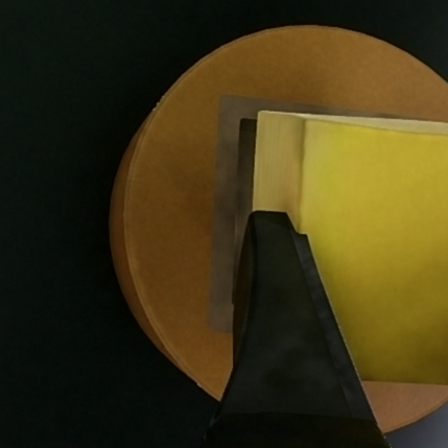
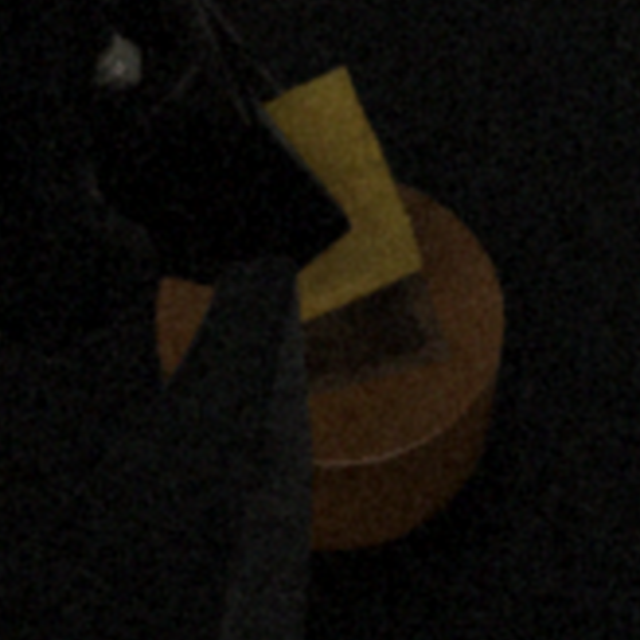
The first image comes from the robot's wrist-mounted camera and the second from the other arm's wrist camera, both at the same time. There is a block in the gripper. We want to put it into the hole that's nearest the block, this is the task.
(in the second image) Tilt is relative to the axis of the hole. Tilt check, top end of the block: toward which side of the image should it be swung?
Right

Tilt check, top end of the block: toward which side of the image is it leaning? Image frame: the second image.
Left

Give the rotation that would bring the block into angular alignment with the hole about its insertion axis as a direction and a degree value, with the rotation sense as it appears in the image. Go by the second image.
clockwise 2 deg

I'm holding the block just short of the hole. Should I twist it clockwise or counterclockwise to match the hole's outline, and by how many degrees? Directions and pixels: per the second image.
Clockwise, 2 degrees.

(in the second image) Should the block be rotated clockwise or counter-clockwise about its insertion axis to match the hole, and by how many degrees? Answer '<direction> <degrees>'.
clockwise 2

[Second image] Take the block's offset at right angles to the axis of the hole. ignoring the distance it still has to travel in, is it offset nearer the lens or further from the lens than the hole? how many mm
further from the lens, 2.2 mm

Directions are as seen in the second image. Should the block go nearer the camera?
Yes
